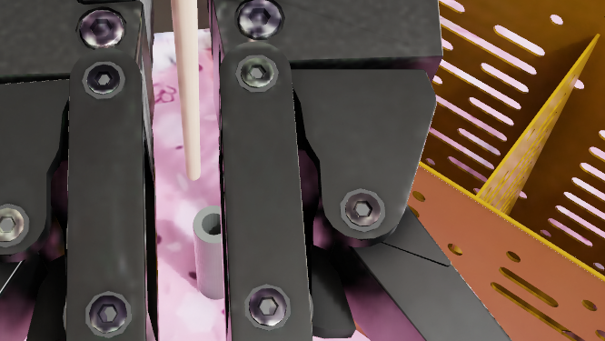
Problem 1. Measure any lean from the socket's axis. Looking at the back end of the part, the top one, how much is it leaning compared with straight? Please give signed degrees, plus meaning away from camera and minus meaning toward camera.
-6.2°
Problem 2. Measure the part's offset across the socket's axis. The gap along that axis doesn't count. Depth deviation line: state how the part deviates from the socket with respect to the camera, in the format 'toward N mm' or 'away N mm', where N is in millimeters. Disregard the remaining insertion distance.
toward 2.0 mm
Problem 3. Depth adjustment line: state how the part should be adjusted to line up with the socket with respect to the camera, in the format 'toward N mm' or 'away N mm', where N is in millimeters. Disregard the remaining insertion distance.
away 2.0 mm
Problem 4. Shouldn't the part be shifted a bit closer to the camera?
No
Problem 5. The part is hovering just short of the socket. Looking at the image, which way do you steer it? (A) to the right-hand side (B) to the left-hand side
A
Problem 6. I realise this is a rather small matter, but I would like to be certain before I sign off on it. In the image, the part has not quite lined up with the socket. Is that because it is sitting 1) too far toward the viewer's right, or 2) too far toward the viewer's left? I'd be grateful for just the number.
2
